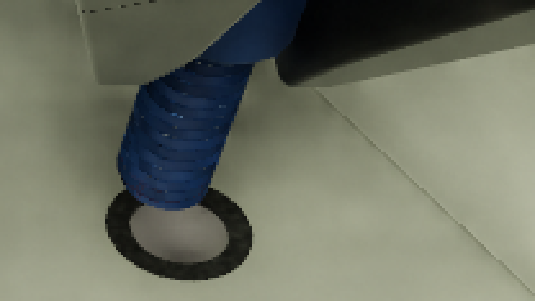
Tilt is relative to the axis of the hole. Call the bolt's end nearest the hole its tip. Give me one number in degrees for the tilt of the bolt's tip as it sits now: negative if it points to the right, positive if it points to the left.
+4°
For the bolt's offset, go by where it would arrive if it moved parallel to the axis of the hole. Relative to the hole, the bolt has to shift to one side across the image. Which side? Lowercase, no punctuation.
right
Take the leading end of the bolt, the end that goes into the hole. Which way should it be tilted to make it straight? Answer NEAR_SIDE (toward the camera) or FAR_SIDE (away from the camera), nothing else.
NEAR_SIDE
